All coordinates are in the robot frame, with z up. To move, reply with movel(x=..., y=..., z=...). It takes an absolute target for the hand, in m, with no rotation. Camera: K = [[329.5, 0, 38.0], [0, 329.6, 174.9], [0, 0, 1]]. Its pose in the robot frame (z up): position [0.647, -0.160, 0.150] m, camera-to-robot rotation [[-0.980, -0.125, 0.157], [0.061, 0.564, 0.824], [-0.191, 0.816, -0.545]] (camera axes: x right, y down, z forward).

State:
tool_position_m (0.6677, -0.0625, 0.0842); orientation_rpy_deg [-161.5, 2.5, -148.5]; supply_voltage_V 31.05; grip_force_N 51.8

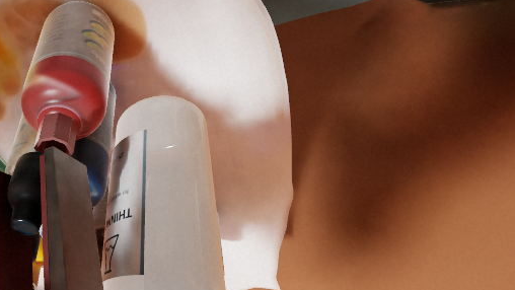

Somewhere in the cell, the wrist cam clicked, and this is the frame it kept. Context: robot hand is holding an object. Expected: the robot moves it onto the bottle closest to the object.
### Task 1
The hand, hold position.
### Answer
movel(x=0.6677, y=-0.0625, z=0.0842)
